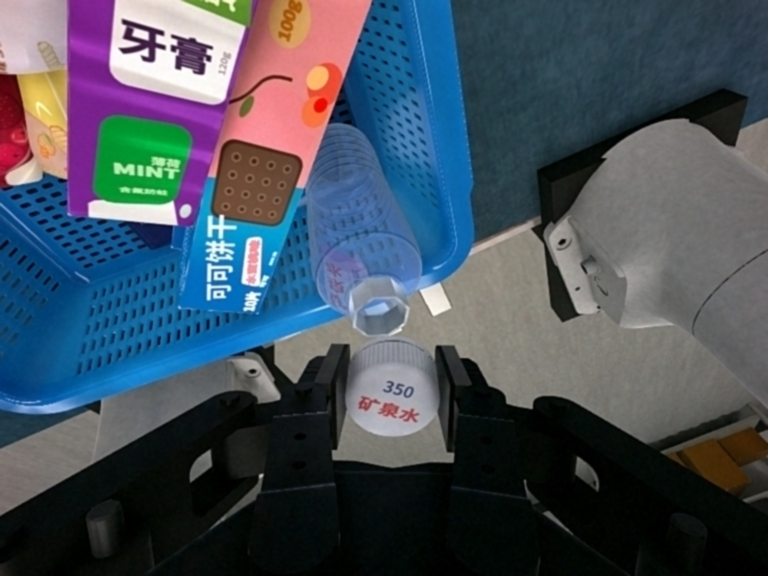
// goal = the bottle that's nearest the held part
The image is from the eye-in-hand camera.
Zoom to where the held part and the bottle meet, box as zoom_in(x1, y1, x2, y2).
zoom_in(280, 230, 530, 480)
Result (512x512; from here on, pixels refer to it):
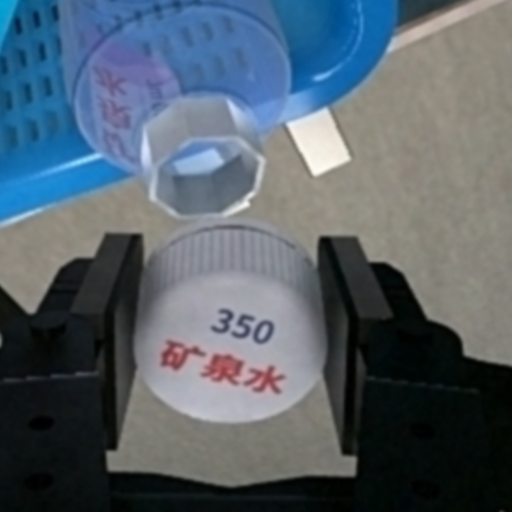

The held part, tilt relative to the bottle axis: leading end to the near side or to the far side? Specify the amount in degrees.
far side, 17°

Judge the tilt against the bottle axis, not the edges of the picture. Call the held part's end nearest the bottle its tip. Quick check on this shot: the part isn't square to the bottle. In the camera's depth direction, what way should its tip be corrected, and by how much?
Toward the camera, 17°

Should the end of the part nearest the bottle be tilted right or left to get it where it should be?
left

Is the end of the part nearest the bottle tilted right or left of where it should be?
right

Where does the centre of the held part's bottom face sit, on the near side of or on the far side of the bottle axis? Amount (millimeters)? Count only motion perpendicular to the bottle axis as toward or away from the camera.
near side, 9.0 mm

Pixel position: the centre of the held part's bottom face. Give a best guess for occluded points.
[229, 290]

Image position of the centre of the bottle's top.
[207, 179]

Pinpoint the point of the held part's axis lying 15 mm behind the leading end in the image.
[230, 347]

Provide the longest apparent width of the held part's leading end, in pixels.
179 px

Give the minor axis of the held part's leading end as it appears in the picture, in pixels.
143 px

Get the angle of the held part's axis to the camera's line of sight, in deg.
38°

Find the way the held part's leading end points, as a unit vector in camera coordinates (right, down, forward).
[0.01, -0.45, 0.89]

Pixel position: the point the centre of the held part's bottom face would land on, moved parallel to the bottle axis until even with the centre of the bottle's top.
[192, 153]

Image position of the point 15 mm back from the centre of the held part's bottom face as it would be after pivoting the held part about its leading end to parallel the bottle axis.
[249, 361]
